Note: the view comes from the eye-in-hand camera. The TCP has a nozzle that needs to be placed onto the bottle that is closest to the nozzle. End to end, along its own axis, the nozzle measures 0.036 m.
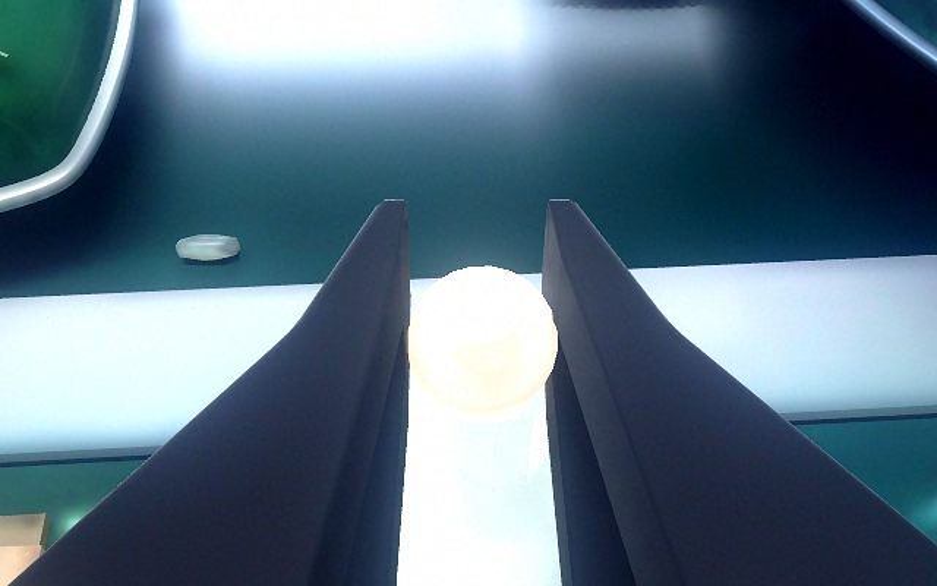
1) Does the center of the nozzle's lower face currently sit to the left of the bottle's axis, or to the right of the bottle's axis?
Left
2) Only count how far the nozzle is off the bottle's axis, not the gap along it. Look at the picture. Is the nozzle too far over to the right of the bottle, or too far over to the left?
left
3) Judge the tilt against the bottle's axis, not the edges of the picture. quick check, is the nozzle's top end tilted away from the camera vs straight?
no
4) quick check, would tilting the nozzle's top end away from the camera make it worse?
no
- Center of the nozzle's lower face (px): (477, 354)
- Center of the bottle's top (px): (500, 380)
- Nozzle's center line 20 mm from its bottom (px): (478, 335)
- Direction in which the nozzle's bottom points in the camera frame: [0.00, 0.16, 0.99]
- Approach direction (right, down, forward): [-0.01, 0.64, 0.77]
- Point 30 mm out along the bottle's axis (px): (509, 217)
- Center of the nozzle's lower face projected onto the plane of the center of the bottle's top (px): (476, 380)
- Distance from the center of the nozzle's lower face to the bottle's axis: 3.1 mm
